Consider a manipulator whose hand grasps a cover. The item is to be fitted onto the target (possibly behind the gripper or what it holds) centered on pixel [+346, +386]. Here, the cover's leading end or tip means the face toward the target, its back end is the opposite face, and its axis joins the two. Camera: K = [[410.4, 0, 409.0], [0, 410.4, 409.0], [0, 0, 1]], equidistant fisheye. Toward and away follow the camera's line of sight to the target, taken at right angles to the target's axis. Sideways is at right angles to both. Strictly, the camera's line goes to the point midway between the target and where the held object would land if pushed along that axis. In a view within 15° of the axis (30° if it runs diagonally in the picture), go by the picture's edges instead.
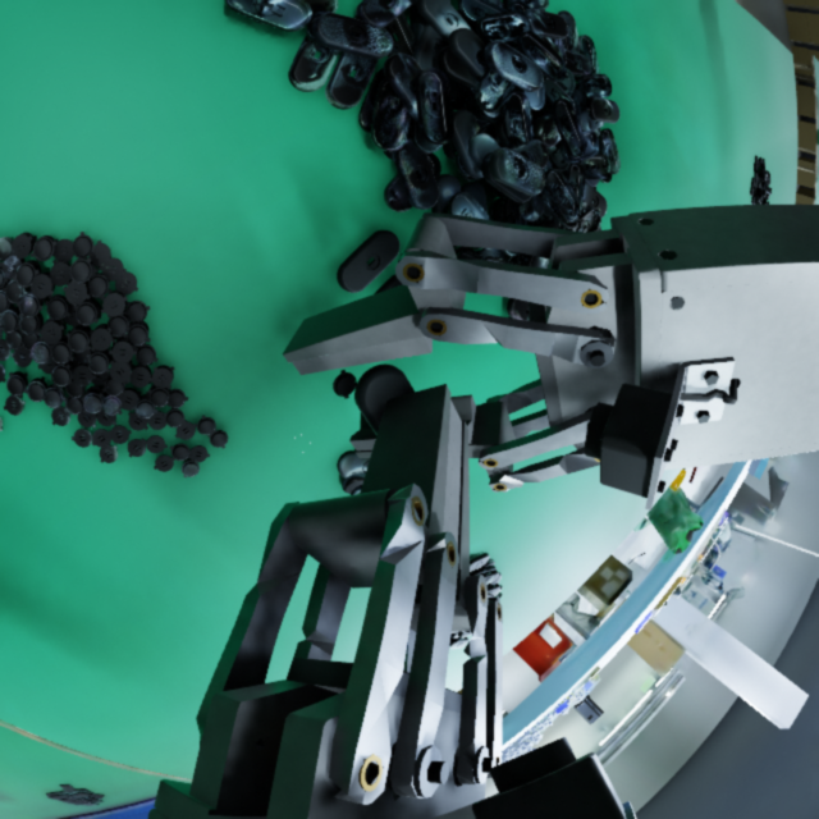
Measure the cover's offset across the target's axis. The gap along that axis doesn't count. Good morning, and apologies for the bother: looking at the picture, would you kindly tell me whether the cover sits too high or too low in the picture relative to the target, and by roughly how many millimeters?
Too high, by 4.3 mm

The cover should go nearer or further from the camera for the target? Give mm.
Nearer, 1.5 mm.

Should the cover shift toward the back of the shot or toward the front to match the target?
Toward the front

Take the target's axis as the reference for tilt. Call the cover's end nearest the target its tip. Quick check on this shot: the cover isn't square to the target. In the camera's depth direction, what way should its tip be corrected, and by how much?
Toward the camera, 5.0°

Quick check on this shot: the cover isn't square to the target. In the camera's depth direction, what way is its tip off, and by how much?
Away from the camera, 5.0°

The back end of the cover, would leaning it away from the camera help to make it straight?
Yes
